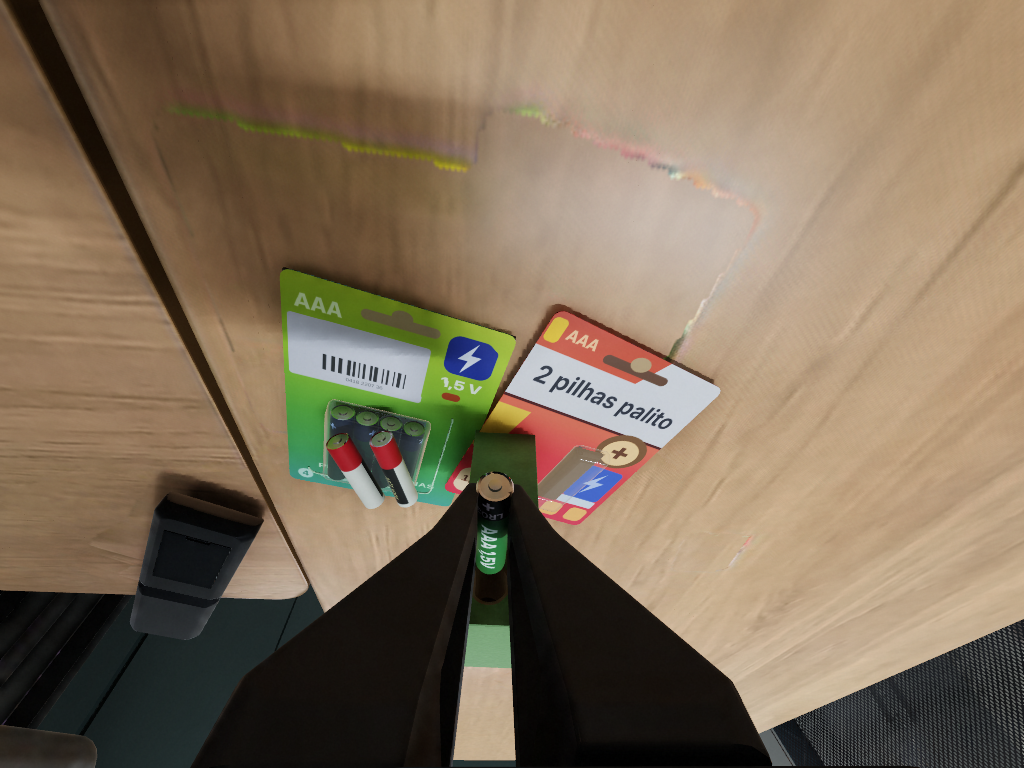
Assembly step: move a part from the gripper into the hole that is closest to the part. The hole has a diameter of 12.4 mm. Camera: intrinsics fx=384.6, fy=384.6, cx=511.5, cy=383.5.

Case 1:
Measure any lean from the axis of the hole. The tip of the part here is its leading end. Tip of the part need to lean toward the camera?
Yes
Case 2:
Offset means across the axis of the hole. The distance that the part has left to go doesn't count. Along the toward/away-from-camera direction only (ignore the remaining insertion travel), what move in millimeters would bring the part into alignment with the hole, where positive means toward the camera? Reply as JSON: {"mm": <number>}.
{"mm": 6.4}
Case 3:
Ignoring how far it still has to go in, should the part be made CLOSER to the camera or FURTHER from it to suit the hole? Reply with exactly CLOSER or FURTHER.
CLOSER
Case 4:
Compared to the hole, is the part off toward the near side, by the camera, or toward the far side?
Toward the far side, 6.4 mm.
